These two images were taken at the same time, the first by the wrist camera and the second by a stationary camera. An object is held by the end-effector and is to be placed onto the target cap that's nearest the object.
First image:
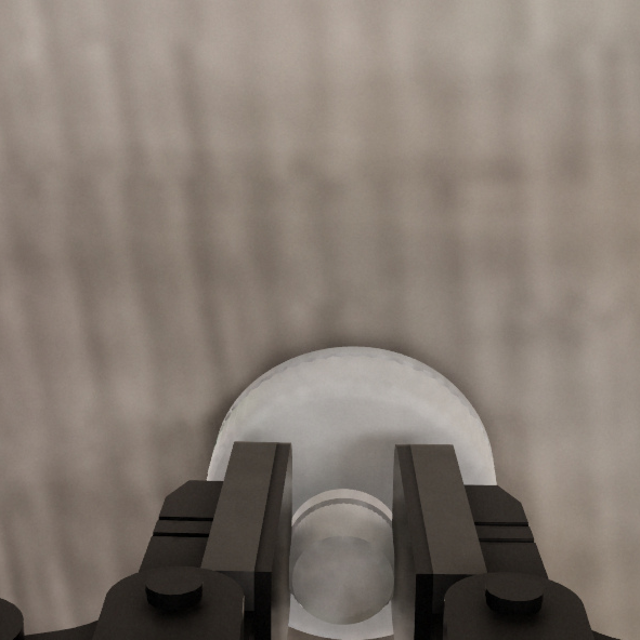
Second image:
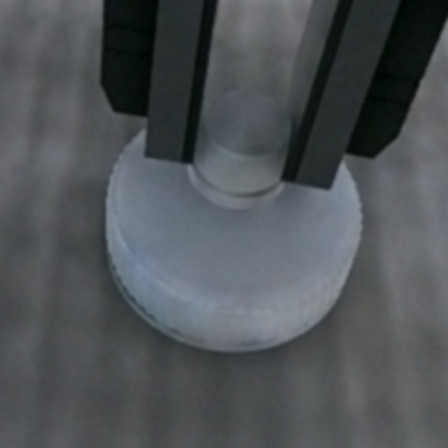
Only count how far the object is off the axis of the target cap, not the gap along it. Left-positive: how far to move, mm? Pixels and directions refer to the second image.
-0.6 mm
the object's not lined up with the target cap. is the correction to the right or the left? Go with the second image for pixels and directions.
to the right
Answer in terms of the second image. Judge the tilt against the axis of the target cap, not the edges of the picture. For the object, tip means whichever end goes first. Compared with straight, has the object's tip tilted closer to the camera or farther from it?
Closer to the camera.
